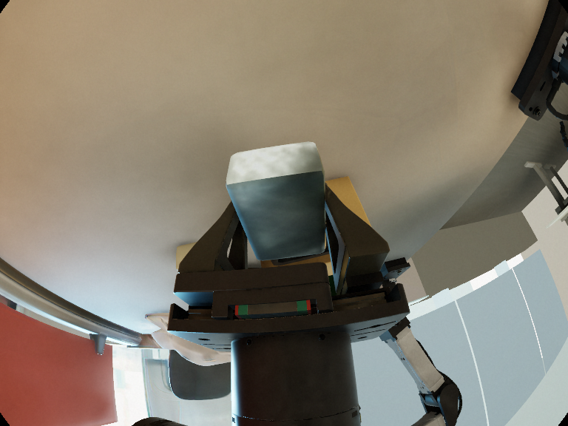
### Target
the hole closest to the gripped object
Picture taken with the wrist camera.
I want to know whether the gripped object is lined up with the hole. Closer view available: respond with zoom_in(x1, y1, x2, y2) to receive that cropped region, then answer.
zoom_in(210, 160, 420, 370)
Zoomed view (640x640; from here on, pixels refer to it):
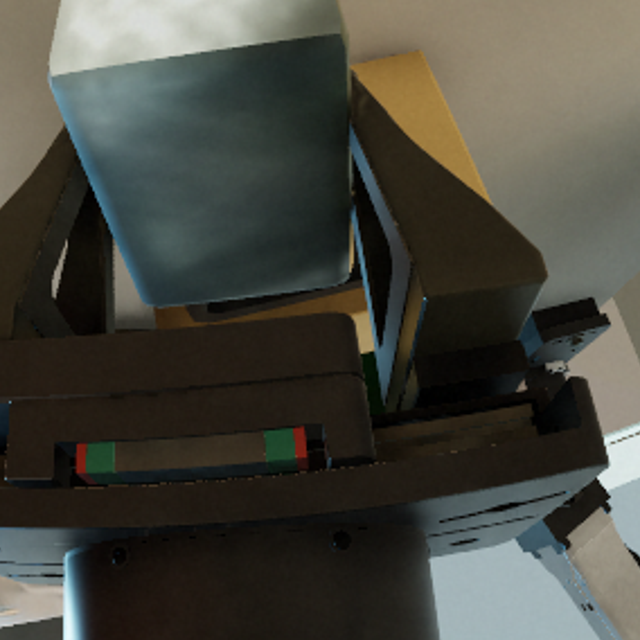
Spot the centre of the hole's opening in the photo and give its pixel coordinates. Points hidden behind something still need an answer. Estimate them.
(285, 242)
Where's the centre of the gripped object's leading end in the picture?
(243, 252)
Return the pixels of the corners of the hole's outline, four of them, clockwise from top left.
(181, 214), (362, 172), (395, 270), (201, 317)
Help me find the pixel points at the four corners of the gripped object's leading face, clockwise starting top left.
(147, 219), (332, 195), (350, 287), (146, 312)
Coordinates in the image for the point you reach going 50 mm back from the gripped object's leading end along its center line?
(215, 118)
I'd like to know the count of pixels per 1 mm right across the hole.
3.4
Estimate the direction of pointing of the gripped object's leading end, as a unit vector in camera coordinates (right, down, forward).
[0.14, 0.66, 0.74]
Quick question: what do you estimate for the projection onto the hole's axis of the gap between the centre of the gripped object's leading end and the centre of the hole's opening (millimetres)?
17.3 mm
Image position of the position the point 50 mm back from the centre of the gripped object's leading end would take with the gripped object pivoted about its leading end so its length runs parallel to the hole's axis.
(216, 144)
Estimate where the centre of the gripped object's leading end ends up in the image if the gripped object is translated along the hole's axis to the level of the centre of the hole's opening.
(249, 278)
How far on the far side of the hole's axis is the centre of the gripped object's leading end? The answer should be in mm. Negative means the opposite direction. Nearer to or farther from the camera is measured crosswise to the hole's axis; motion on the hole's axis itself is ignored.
-9.6
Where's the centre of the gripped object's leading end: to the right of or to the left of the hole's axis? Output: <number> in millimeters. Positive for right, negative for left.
-12.1
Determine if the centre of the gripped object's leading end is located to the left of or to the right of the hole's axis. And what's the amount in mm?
left, 12.1 mm
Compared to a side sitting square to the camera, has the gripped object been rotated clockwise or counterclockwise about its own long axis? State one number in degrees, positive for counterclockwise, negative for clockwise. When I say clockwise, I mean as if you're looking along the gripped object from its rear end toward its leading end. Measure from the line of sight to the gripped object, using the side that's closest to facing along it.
-6
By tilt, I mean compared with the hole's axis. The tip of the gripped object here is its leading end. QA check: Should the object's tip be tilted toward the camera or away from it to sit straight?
The tip should be tilted 8° away from the camera.
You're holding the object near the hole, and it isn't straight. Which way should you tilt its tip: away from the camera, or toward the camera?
away
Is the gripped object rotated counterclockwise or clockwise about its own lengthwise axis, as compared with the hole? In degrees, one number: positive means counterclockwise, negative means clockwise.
-7
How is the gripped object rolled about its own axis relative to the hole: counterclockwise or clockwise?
clockwise
